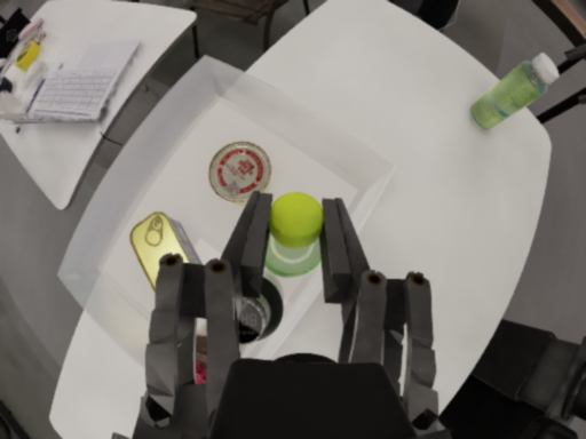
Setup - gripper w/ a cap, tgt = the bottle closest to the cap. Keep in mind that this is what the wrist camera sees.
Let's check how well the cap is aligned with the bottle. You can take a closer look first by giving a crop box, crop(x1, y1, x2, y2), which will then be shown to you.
crop(230, 160, 350, 280)
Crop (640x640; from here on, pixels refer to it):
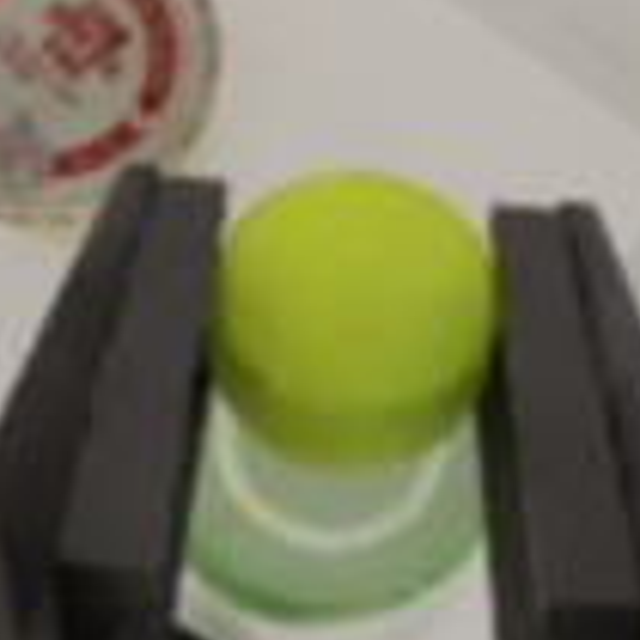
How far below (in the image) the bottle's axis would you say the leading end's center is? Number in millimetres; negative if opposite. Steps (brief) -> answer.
Leading end at x=348, y=346, bottle at x=334, y=428
Gap along the axis ≈ 18.7 mm
Pushed straight on, it lands at x=343, y=360
Its miss has a component of 67.1 px up in the image
Scale that way ≈ 8.16 px/mm
Offset = 67.1 / 8.16 = 8.2 mm
So: -8.2
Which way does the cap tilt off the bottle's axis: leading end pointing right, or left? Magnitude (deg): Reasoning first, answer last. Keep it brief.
Leading end at x=348, y=346
10 mm back along its center line: x=354, y=299
If it were straight, that would be at x=351, y=336
The difference has a component of 3.6 px right
At about 9.77 px/mm, that's 3.6 / 9.77 = 0.4 mm
Its top leans asin(0.4 / 10) = 2° that way, so its leading end points left
So: left, 2°
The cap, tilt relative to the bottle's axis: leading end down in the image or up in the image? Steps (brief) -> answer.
Leading end at x=348, y=346
10 mm back along its center line: x=354, y=299
If it were straight, that would be at x=351, y=336
The difference has a component of 38.3 px up in the image
At about 9.71 px/mm, that's 38.3 / 9.71 = 3.9 mm
Its top leans asin(3.9 / 10) = 23° that way, so its leading end points down in the image
So: down
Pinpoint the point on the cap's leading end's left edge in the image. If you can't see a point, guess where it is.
x=208, y=343
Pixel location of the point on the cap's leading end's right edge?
x=486, y=348
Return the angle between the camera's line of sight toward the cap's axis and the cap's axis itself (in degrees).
29°
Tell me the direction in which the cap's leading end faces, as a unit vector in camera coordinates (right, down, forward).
[-0.06, 0.50, 0.86]
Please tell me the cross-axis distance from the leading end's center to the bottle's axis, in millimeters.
8.3 mm
